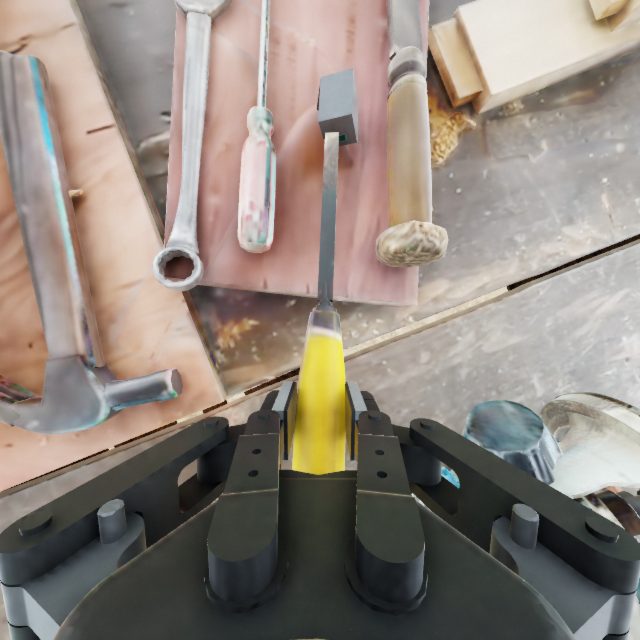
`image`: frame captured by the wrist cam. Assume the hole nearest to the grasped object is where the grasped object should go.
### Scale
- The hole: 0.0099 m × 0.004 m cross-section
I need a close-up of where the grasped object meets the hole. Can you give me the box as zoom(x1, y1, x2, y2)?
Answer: zoom(310, 70, 410, 170)
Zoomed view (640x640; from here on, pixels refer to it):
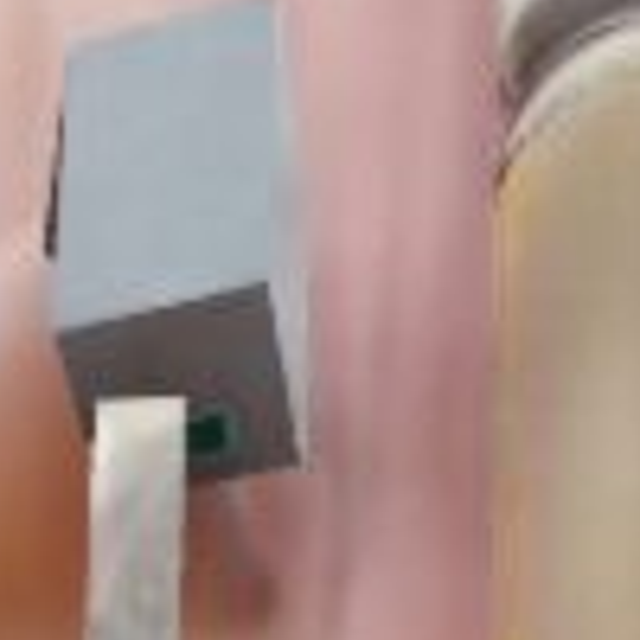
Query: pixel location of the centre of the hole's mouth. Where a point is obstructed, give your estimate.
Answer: [178, 442]
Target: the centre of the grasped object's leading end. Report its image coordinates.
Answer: [141, 402]
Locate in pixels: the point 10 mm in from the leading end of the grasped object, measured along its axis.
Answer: [137, 491]
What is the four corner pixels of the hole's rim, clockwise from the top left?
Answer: [126, 435], [222, 414], [230, 449], [136, 469]
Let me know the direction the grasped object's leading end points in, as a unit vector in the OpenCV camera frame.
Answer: [0.04, -0.98, 0.18]
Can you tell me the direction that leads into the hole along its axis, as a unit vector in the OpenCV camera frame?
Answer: [0.05, -0.96, 0.28]
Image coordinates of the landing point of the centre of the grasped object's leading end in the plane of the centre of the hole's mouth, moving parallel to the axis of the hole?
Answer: [143, 369]
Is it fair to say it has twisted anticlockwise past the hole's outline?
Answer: No
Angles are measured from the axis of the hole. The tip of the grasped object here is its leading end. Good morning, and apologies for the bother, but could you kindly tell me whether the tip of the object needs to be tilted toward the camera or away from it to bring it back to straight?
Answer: Away
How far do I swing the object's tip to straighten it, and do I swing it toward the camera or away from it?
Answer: 5°, away from the camera
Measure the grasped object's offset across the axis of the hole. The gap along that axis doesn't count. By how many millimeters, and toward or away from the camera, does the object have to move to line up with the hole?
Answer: 8 mm away from the camera.
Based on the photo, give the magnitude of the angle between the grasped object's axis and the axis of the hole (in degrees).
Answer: 5
